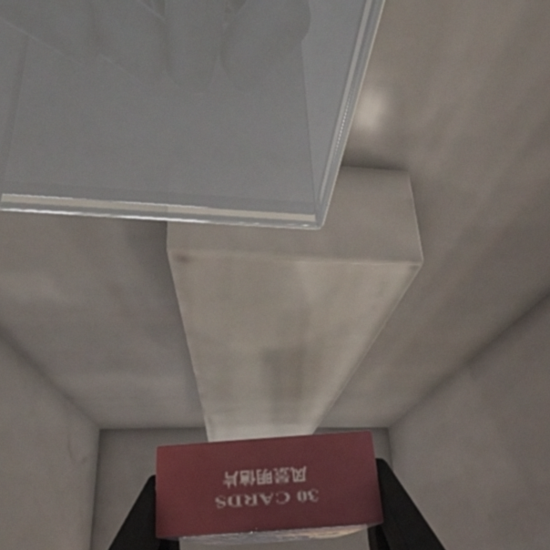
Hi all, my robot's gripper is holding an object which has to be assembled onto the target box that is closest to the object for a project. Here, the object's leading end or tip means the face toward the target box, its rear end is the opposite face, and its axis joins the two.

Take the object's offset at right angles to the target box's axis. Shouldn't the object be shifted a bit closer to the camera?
No
